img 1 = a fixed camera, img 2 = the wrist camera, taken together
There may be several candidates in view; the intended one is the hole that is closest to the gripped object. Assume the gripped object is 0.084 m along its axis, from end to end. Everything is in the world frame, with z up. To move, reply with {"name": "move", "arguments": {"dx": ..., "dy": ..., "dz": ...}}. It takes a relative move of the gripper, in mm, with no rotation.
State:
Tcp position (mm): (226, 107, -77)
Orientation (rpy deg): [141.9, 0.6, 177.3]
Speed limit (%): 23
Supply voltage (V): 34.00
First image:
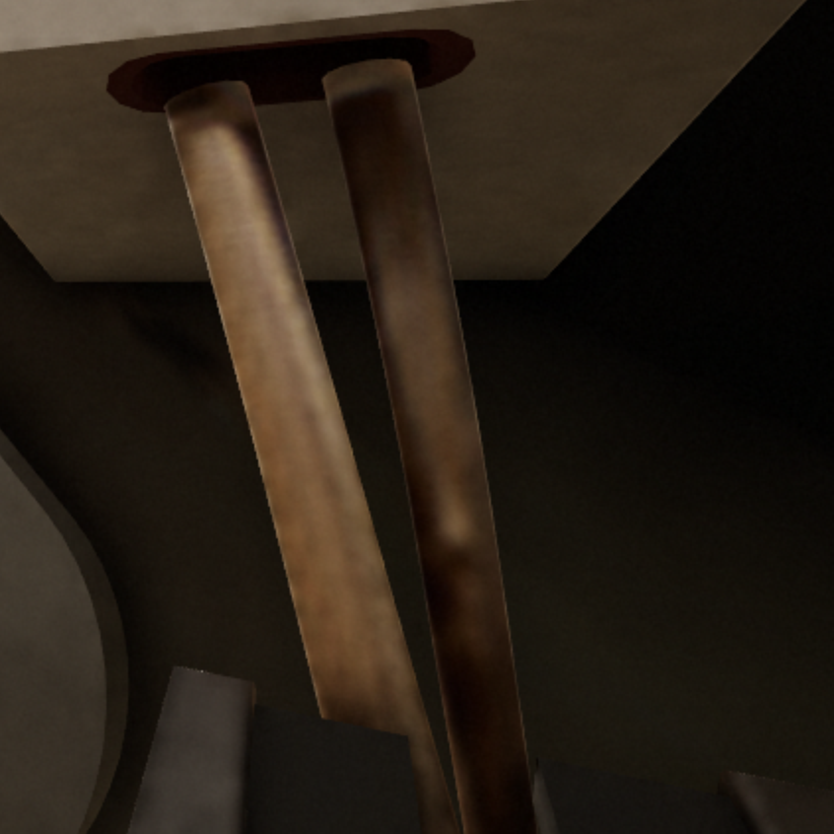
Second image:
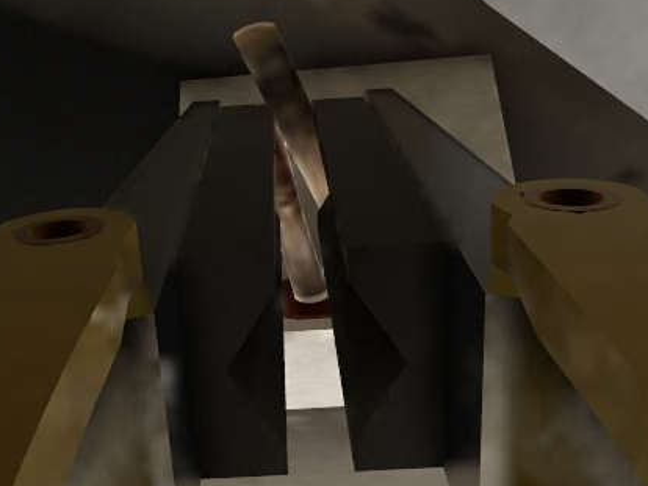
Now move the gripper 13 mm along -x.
{"name": "move", "arguments": {"dx": -13, "dy": 0, "dz": 0}}
